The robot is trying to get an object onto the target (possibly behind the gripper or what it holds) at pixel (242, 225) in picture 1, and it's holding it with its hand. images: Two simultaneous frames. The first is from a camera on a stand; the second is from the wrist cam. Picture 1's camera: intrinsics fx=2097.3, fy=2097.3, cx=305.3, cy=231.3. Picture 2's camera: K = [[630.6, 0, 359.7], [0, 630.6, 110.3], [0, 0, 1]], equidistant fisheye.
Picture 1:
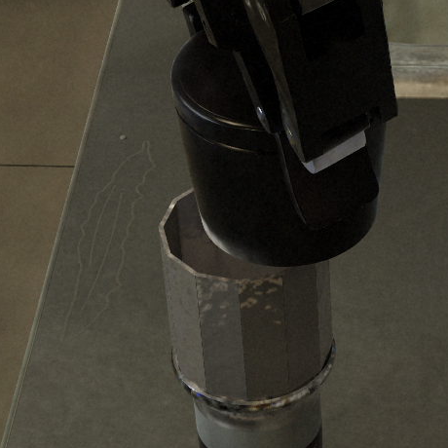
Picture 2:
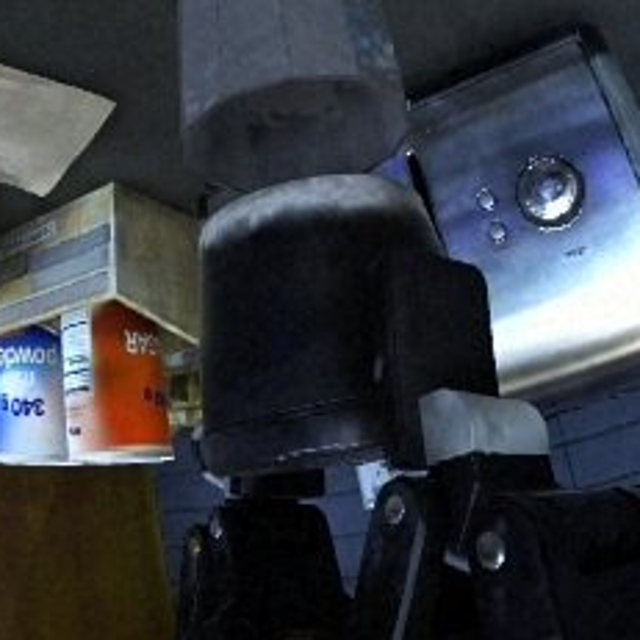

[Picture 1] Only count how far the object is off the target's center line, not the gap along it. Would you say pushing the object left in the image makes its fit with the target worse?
No

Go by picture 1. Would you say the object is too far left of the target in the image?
No

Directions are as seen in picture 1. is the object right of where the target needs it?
yes

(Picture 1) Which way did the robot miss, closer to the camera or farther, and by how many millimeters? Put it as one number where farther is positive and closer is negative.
-9.6 mm
